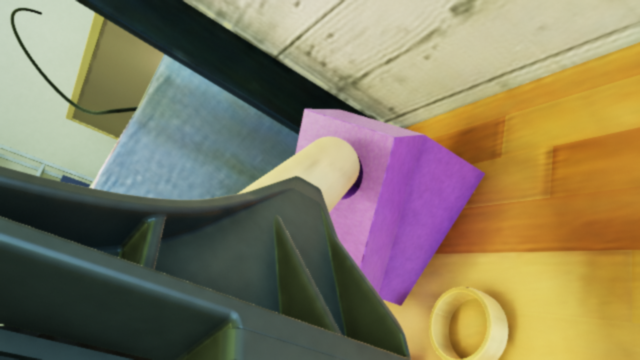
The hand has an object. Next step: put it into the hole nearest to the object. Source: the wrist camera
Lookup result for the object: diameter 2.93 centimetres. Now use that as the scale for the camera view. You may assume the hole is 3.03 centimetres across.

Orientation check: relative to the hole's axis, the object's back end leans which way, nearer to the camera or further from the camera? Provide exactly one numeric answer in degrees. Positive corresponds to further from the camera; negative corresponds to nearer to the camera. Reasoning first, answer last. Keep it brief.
Leading end at [332, 164]
20 mm back along its center line: [318, 176]
If it were straight, that would be at [309, 168]
The difference has a component of 6.2 px nearer to the camera
At about 1.74 px/mm, that's 6.2 / 1.74 = 3.6 mm
Its back end leans asin(3.6 / 20) = 10° that way, so its leading end points further from the camera
Answer: -10
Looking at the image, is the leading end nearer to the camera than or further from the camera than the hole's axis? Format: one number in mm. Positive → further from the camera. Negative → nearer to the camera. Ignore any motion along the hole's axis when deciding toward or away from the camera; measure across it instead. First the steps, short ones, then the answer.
Leading end at [332, 164], hole at [337, 171]
Gap along the axis ≈ 9.7 mm
Pushed straight in, it lands at [341, 162]
Its miss has a component of 5.8 px nearer to the camera
Scale that way ≈ 1.61 px/mm
Offset = 5.8 / 1.61 = 3.6 mm
Answer: -3.6
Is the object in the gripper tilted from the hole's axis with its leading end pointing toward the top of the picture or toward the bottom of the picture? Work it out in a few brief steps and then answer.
Leading end at [332, 164]
20 mm back along its center line: [318, 176]
If it were straight, that would be at [309, 168]
The difference has a component of 10.0 px toward the bottom of the picture
At about 2.13 px/mm, that's 10.0 / 2.13 = 4.7 mm
Its back end leans asin(4.7 / 20) = 14° that way, so its leading end points toward the top of the picture
Answer: up
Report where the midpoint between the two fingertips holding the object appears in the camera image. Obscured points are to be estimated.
[278, 208]
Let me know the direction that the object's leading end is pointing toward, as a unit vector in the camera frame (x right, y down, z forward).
[0.35, -0.32, 0.88]
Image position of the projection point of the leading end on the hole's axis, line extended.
[327, 173]
